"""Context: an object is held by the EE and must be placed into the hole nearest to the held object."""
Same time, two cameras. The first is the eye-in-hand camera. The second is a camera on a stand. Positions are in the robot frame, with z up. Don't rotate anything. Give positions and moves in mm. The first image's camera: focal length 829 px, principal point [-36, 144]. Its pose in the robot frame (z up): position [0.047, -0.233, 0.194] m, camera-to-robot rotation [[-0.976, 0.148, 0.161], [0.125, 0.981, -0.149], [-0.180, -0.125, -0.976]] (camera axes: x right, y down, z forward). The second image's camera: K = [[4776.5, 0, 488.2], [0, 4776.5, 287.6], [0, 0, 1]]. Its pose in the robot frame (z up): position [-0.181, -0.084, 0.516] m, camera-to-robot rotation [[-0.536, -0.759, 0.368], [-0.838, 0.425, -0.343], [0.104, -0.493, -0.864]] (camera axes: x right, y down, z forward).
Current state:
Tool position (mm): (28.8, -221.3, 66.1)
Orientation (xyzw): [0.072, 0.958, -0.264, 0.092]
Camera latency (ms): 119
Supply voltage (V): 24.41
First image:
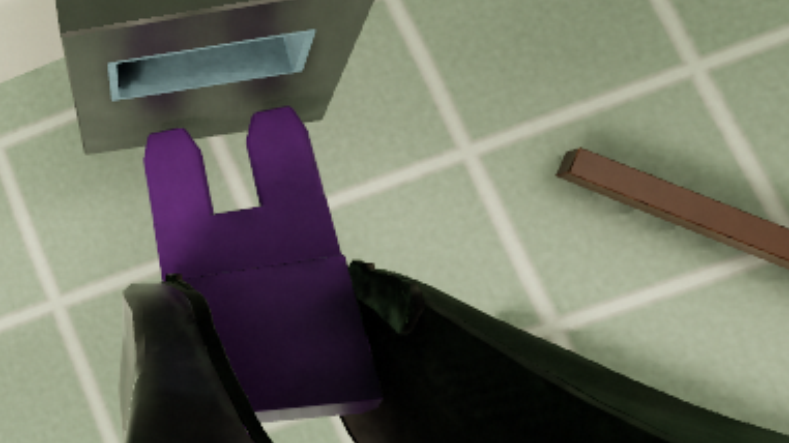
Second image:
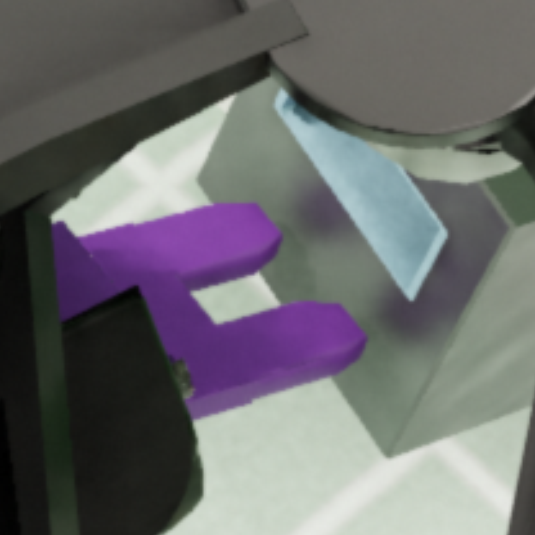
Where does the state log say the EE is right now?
(28.8, -221.3, 66.1)
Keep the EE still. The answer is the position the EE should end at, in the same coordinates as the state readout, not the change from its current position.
(28.8, -221.3, 66.1)
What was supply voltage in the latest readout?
24.41 V
